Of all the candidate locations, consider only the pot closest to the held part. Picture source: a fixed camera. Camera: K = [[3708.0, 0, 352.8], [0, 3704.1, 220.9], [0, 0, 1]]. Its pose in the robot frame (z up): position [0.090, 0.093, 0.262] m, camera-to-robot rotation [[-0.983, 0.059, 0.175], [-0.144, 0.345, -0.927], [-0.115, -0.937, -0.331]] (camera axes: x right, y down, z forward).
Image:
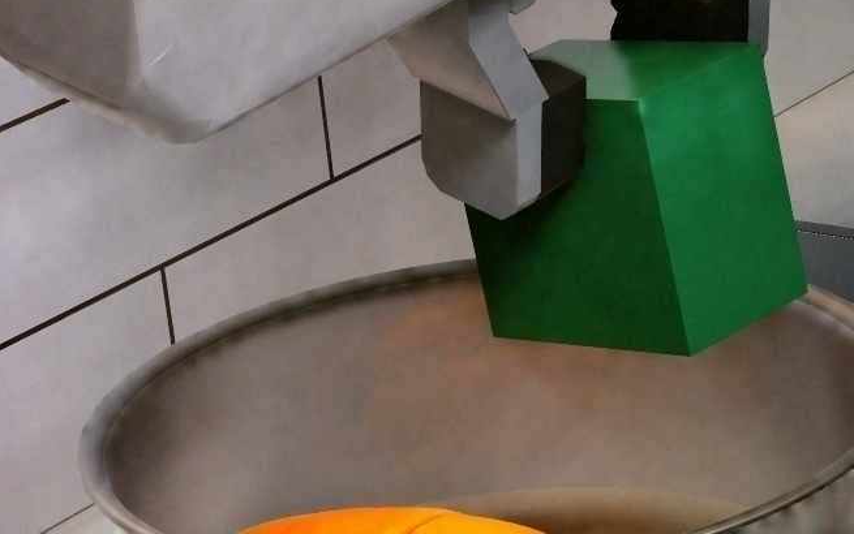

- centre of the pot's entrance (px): (488, 398)
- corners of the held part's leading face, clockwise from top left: (492, 337), (610, 276), (809, 292), (691, 357)
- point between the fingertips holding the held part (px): (598, 133)
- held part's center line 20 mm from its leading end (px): (621, 183)
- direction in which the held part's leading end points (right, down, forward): [0.22, 0.94, 0.26]
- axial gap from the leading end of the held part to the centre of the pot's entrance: 12 mm
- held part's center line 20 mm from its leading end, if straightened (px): (636, 183)
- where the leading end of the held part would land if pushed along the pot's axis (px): (656, 394)
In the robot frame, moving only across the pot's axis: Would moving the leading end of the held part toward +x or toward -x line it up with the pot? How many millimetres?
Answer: 25 mm +x
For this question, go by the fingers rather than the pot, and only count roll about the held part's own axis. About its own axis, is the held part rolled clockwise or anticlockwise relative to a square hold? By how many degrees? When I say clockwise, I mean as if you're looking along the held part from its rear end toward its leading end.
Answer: 1 degree anticlockwise
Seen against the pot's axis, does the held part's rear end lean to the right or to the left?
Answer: left
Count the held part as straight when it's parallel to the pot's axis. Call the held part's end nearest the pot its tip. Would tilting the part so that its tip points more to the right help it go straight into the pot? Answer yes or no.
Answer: no
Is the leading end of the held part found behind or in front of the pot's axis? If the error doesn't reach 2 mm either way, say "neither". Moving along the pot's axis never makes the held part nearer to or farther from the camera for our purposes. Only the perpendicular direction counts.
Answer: in front
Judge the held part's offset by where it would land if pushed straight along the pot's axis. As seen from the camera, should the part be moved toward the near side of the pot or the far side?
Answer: far
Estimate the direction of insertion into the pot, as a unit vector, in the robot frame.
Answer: [0.00, 0.00, -1.00]
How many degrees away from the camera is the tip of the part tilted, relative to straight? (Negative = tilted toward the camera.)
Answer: -4°
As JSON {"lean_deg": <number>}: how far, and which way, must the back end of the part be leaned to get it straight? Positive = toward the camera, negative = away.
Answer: {"lean_deg": 4}
